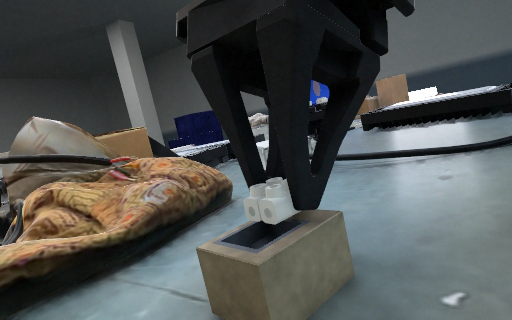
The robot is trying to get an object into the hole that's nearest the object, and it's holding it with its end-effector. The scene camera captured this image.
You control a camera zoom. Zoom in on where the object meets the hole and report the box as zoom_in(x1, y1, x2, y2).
zoom_in(160, 90, 380, 310)
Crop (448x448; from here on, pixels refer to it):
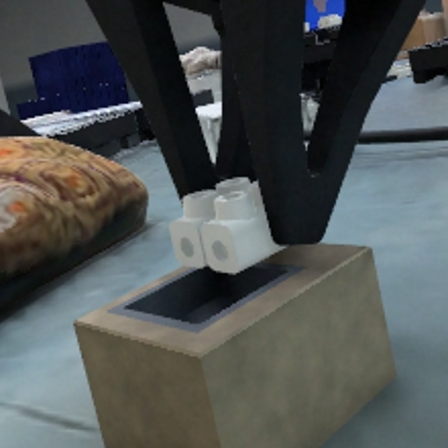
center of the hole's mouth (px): (205, 289)
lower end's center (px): (245, 250)
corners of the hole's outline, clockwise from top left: (122, 308), (211, 262), (289, 270), (198, 324)
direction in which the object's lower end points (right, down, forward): [0.21, 0.97, 0.13]
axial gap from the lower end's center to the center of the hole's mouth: 3.6 mm
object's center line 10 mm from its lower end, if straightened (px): (236, 208)
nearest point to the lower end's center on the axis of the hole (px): (202, 273)
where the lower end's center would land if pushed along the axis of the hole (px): (248, 265)

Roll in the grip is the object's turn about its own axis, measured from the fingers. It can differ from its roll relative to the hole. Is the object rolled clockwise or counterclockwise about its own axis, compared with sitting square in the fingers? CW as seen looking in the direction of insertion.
clockwise

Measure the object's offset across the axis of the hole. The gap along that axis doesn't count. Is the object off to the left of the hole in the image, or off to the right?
It's off to the right.

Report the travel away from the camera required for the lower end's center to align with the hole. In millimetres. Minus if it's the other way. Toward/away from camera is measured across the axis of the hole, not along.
-9.2

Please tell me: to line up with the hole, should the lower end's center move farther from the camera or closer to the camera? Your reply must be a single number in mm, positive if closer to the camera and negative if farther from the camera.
9.2
